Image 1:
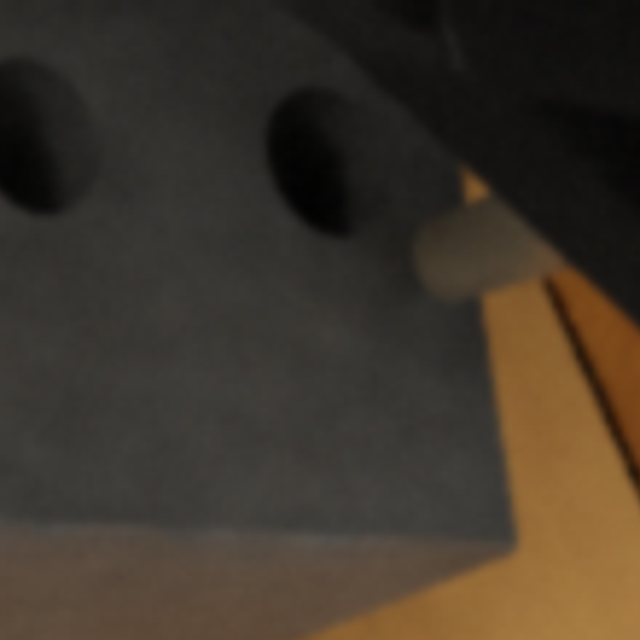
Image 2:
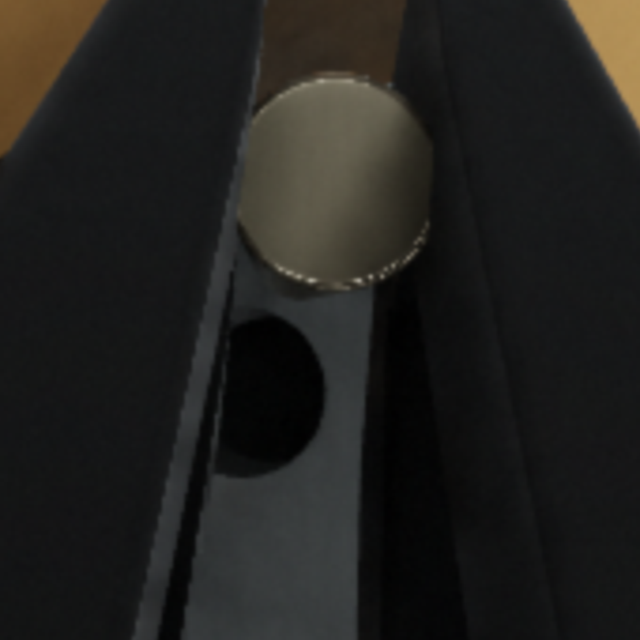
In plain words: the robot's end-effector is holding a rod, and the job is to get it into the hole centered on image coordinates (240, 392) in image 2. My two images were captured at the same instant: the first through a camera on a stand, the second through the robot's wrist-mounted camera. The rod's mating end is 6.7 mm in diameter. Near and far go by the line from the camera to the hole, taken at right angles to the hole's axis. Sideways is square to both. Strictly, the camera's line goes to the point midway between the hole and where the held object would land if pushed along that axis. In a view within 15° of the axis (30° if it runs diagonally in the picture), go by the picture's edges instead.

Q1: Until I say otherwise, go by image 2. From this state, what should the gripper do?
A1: Swing the rod's tail end 5° left, pivoting on its leading end. Move the rod 3.4 mm left and 7.3 mm down in the image. Then guide it straight in.
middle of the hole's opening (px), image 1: [329, 162]
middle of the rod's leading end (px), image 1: [445, 259]
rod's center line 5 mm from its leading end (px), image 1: [500, 240]
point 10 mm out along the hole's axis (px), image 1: [440, 108]
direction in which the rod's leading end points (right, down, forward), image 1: [-0.58, 0.13, 0.80]
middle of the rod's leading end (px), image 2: [299, 251]
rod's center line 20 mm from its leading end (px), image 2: [313, 223]
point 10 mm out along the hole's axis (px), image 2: [224, 393]
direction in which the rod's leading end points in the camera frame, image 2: [0.02, 0.07, 1.00]
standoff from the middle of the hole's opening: 3.6 mm
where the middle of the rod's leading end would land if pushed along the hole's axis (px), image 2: [303, 255]
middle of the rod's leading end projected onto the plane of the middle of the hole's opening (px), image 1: [406, 277]
